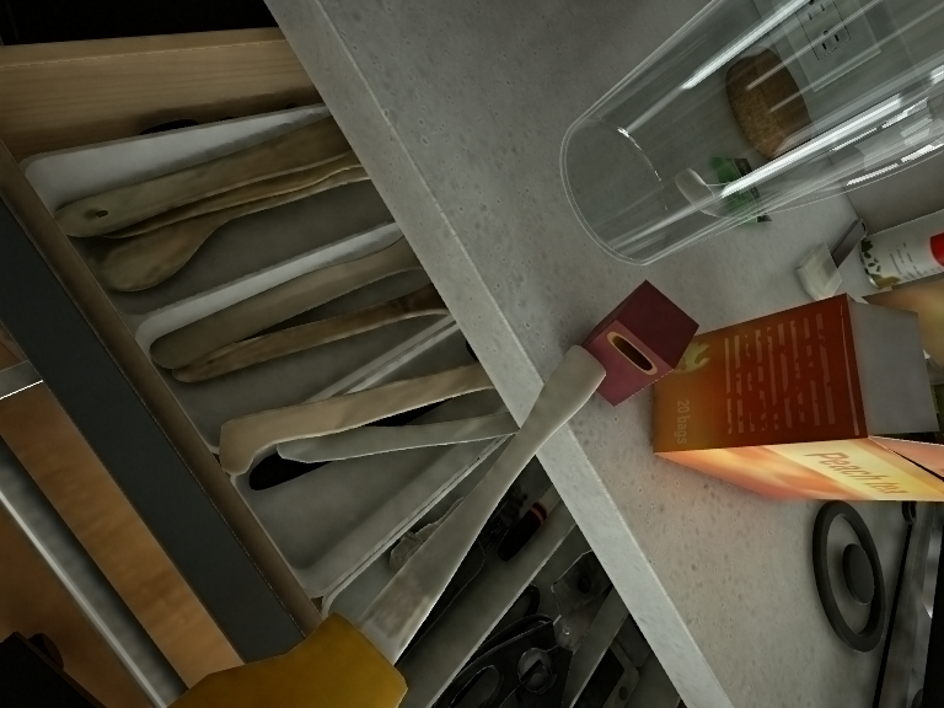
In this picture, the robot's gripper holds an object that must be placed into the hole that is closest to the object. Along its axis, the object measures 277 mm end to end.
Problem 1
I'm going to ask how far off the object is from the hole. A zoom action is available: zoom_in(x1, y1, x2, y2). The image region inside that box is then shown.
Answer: zoom_in(500, 270, 720, 490)
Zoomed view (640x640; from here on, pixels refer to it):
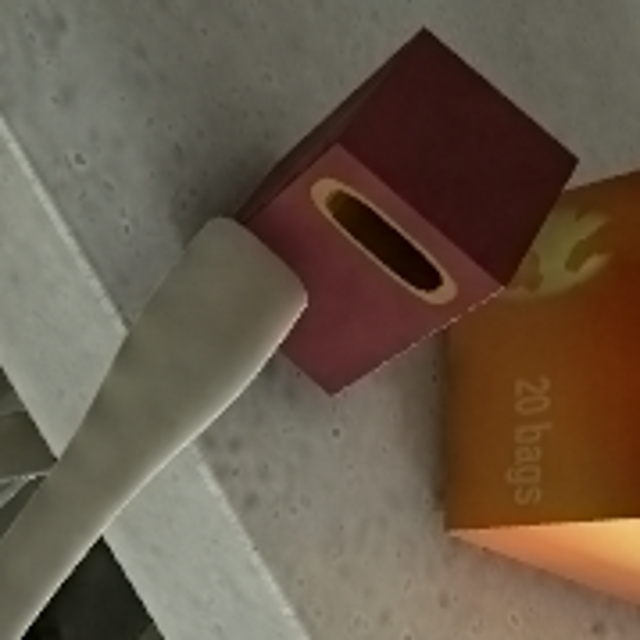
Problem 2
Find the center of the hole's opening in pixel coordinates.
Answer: (382, 241)
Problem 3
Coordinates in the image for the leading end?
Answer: (262, 255)
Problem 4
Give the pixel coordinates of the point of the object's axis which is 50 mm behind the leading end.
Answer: (132, 430)
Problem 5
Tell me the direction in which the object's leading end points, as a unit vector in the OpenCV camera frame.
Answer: [0.56, -0.53, 0.64]
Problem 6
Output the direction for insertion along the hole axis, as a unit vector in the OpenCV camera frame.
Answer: [0.59, -0.58, 0.56]
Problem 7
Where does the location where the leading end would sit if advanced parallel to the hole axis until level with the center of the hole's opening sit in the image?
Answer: (277, 235)
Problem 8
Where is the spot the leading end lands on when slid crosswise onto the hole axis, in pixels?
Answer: (368, 261)
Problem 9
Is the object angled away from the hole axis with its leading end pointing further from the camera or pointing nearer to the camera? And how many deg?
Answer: further, 6°
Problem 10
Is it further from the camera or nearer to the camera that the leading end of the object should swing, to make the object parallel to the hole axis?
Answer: nearer
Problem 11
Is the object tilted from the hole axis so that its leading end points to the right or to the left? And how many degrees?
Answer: left, 1°
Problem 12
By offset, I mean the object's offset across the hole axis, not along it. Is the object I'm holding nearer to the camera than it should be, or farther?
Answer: It's farther than it should be.
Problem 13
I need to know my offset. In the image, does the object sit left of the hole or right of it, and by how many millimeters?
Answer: Left of it, 15 mm
